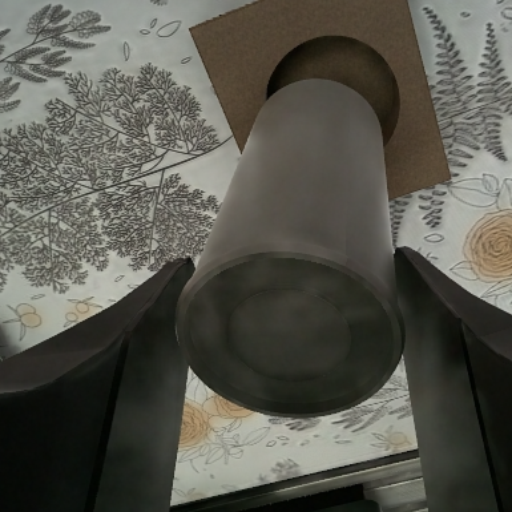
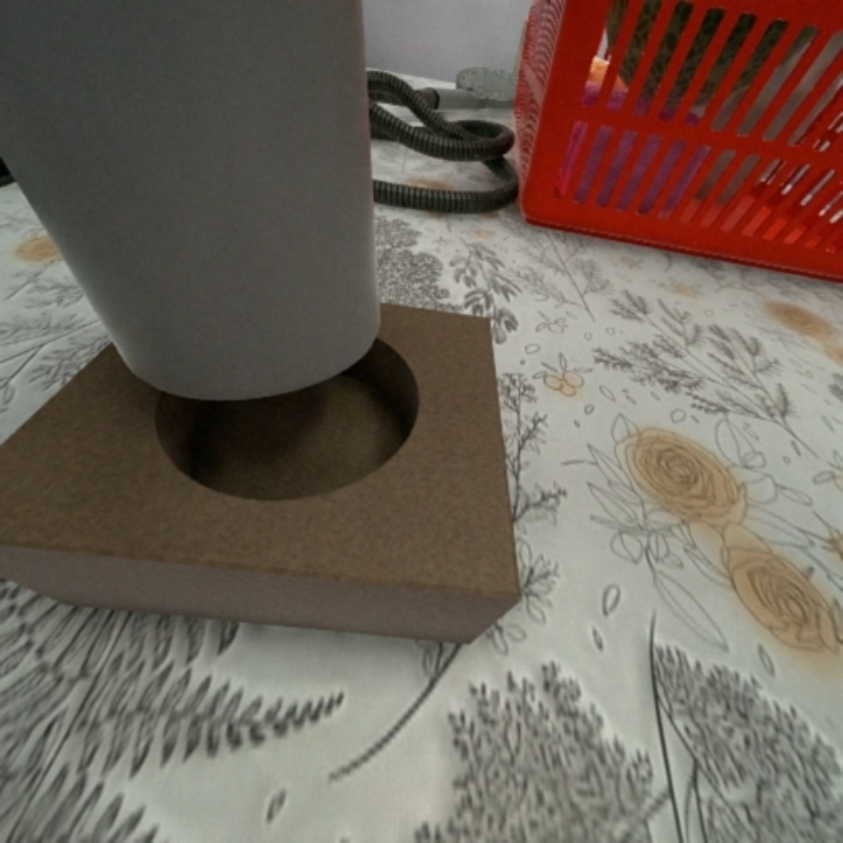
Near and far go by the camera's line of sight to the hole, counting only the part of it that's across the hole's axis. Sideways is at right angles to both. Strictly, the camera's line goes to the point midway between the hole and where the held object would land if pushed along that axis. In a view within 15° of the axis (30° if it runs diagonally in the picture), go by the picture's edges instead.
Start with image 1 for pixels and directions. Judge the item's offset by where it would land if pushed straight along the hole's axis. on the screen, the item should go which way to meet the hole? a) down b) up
b
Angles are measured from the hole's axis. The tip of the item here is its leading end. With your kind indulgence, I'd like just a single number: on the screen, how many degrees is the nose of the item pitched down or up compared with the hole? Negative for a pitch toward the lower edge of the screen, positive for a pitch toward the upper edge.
+8°
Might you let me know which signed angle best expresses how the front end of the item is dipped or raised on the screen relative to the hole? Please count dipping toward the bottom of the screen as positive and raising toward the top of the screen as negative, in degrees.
-8°
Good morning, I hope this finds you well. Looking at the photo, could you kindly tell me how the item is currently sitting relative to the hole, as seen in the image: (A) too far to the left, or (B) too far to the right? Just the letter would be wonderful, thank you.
A
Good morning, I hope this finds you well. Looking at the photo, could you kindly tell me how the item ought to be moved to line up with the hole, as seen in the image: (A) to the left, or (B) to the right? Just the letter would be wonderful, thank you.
B
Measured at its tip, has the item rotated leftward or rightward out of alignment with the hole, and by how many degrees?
Rightward, 5°
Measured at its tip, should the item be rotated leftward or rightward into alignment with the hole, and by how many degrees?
Leftward, 5°
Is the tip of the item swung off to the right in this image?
Yes.
